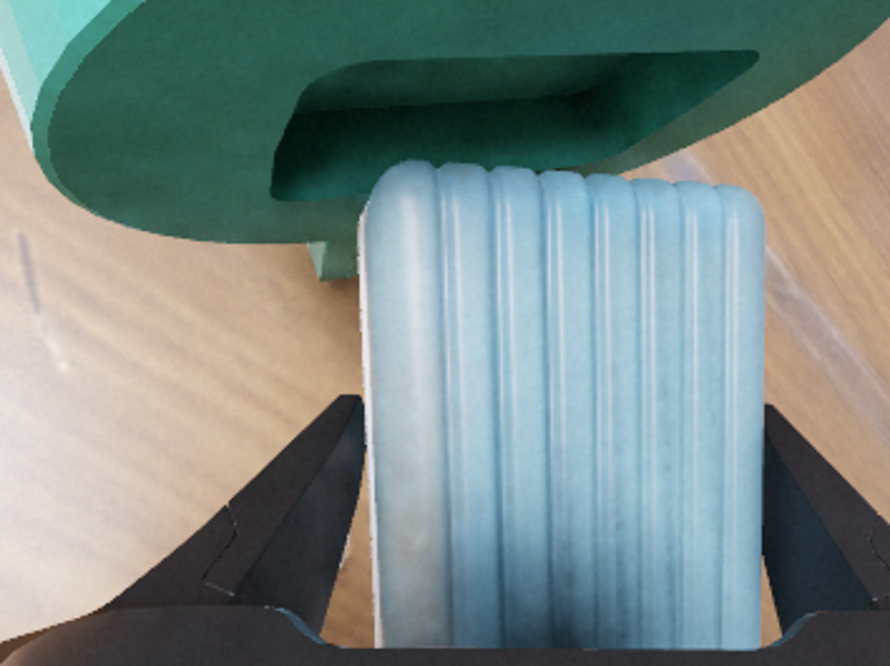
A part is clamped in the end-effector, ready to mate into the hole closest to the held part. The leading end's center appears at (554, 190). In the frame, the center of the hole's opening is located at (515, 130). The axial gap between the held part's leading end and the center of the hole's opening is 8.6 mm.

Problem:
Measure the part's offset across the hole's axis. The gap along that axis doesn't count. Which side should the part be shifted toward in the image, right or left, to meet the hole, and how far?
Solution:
Left, 4.0 mm

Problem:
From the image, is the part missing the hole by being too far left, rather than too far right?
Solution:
No

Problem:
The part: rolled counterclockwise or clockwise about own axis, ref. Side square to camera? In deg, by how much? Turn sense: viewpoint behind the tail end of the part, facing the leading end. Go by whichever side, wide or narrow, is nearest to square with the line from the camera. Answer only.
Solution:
Clockwise, 18 degrees

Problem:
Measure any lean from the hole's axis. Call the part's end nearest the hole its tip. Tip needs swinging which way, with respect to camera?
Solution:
Toward the camera.

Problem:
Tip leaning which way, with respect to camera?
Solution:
Away from the camera.

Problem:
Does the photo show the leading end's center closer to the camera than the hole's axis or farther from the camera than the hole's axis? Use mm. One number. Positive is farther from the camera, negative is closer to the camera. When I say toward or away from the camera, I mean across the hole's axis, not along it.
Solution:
15.1

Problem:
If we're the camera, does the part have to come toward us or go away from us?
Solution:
toward us

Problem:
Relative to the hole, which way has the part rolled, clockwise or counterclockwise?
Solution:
Counterclockwise

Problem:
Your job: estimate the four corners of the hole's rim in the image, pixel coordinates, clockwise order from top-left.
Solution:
(301, 62), (784, 48), (611, 160), (258, 207)

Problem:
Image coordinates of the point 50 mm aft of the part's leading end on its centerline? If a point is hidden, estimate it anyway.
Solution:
(558, 436)

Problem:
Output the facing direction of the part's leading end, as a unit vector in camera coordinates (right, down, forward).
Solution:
[-0.01, -1.00, -0.09]

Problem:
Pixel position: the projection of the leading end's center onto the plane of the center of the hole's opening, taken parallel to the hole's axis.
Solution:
(542, 146)

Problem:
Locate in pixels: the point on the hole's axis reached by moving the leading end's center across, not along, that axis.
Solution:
(528, 179)

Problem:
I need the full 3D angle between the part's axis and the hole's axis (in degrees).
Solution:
15 degrees

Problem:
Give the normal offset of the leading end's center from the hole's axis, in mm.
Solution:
15.6 mm
